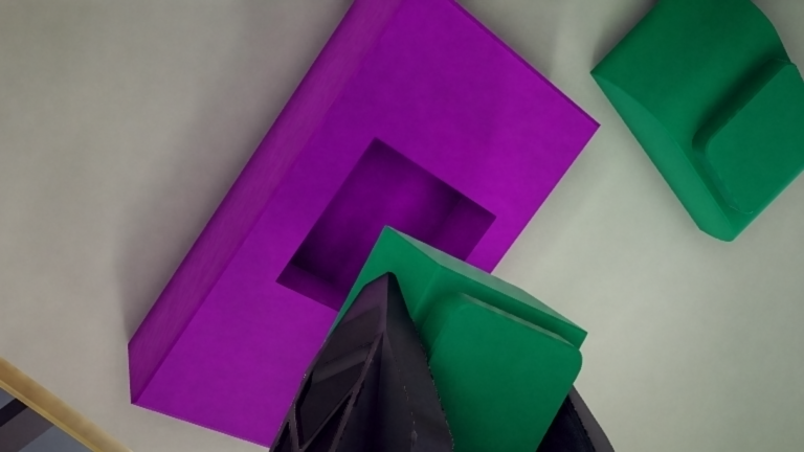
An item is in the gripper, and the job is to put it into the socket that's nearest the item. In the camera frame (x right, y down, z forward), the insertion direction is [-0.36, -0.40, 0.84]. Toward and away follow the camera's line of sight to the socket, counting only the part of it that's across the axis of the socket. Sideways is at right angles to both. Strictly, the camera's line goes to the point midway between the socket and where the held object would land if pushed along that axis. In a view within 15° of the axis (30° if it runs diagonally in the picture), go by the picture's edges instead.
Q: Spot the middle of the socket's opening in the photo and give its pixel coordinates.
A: (391, 247)
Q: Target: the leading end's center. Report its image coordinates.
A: (415, 338)
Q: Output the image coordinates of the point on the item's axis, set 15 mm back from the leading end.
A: (457, 380)
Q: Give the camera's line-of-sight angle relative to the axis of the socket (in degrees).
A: 33.3
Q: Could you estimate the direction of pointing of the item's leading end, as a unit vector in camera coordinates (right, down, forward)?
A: [-0.41, -0.29, 0.86]
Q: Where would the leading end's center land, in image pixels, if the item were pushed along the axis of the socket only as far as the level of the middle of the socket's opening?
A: (378, 285)
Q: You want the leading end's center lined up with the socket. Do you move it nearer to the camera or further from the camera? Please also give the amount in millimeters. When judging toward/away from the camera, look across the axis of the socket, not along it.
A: 5.2 mm nearer
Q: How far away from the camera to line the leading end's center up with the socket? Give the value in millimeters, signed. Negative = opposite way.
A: -5.2
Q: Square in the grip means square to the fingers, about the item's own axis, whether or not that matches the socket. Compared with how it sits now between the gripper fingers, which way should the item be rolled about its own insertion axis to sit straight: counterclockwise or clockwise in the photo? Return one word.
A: clockwise
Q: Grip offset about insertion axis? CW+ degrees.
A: -5.2°
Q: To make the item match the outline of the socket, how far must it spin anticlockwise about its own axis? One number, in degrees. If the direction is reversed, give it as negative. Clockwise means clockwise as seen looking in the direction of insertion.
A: -4.3
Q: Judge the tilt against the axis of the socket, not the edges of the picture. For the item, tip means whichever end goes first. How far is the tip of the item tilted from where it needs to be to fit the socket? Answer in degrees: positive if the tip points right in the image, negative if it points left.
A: -6.5°
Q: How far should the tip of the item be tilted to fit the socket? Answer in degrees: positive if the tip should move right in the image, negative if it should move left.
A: +6.5°
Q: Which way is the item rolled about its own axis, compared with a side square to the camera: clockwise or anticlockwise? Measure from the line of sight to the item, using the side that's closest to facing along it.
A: Anticlockwise
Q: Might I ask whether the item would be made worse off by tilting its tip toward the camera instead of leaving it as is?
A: No
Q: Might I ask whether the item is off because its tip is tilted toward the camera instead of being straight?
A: No
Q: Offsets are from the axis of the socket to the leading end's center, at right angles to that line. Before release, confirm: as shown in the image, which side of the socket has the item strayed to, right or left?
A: Left
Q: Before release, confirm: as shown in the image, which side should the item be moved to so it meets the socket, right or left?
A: Right
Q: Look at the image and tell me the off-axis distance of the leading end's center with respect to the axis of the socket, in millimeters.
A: 8.0
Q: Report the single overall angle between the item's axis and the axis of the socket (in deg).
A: 7.5
